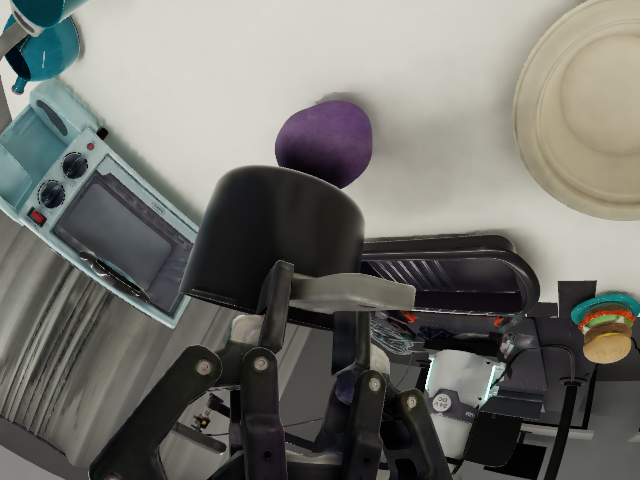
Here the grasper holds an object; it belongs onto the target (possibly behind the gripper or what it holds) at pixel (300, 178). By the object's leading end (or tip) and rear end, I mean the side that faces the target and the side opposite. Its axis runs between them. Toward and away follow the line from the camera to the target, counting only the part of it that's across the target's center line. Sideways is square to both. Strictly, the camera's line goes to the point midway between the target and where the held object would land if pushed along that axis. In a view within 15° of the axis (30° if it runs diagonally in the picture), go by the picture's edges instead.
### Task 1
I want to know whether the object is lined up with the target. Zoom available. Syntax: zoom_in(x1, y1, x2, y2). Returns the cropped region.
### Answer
zoom_in(200, 80, 430, 310)
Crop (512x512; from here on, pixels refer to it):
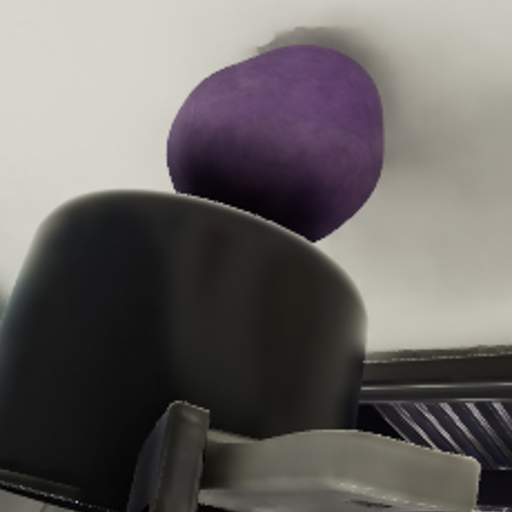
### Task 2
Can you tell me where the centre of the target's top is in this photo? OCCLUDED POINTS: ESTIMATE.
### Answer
(224, 218)
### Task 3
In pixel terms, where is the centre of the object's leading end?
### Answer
(206, 259)
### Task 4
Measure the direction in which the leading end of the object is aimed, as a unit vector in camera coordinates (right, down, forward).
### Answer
[0.24, -0.94, 0.23]
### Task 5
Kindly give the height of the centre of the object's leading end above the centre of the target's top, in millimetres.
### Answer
14 mm
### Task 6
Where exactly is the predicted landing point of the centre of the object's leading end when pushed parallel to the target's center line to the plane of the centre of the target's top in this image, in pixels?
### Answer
(224, 226)
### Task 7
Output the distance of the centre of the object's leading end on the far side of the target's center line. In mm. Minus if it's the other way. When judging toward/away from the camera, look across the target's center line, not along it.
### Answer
4
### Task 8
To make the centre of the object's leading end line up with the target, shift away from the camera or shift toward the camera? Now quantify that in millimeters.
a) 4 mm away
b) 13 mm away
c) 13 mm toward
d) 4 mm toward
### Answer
d
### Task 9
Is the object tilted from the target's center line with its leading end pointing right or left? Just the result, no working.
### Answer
left
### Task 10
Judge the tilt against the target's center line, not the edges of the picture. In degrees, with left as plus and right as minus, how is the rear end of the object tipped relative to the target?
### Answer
-12.6°
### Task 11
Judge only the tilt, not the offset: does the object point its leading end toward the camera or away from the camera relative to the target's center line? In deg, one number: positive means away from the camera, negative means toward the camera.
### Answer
-10.4
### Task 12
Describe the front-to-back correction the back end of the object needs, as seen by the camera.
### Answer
Leaning toward the camera
